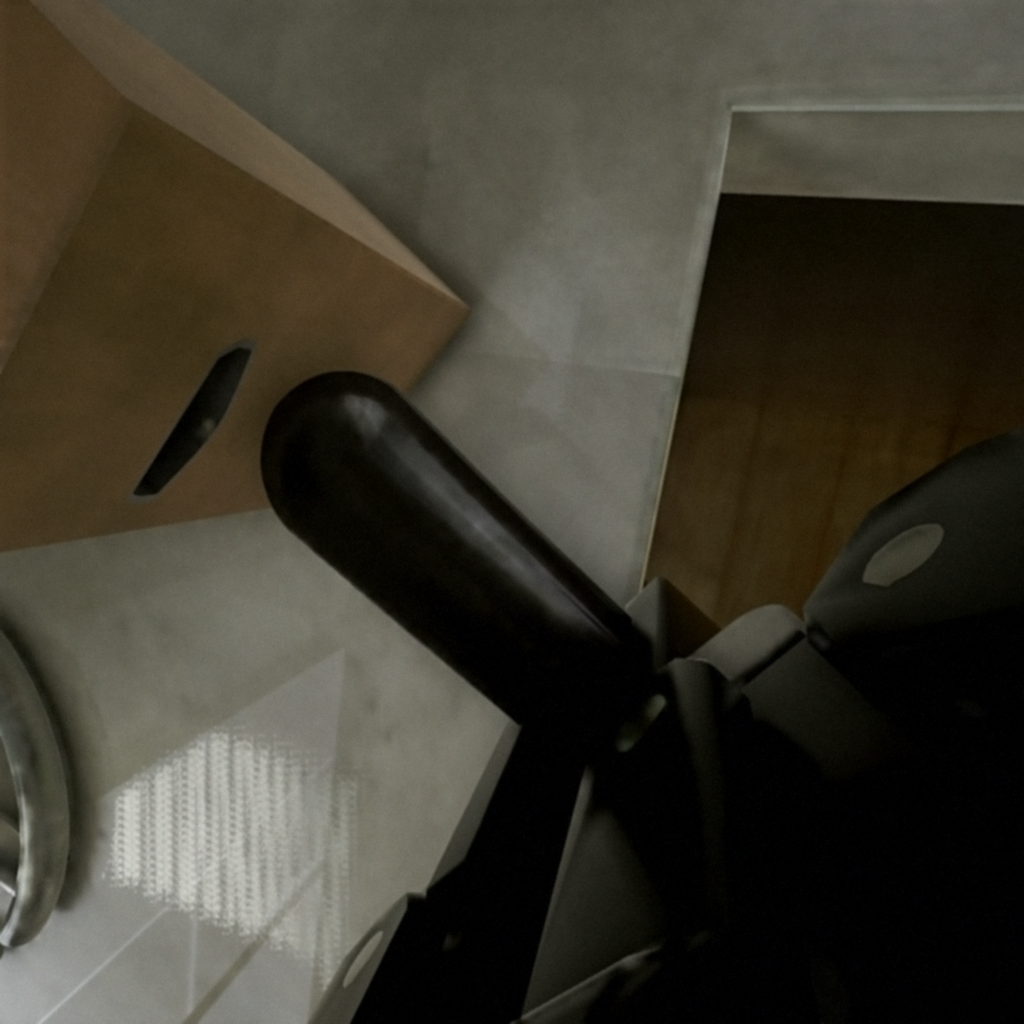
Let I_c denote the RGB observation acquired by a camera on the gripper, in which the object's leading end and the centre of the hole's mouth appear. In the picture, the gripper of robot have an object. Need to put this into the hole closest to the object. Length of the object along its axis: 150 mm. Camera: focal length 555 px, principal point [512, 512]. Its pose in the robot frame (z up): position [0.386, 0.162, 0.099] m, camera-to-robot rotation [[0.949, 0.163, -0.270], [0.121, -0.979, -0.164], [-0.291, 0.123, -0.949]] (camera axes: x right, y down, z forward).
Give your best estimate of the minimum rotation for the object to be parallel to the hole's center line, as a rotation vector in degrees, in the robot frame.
[-5, -7, -3]
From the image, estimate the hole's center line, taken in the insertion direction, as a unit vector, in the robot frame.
[-0.81, 0.59, 0.00]
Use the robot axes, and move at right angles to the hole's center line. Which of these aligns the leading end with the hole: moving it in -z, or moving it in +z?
+z
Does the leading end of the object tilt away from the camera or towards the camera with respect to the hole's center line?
Towards
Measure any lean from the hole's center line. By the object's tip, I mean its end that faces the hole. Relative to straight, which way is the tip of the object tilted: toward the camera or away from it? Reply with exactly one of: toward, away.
toward
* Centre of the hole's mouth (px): [197, 425]
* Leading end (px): [279, 408]
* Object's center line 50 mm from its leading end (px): [565, 648]
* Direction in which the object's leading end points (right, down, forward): [-0.77, -0.64, -0.01]
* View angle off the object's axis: 67°
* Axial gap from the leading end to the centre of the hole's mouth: 6 mm
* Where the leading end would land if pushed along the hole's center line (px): [252, 380]
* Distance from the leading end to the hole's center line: 9 mm
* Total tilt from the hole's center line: 10°
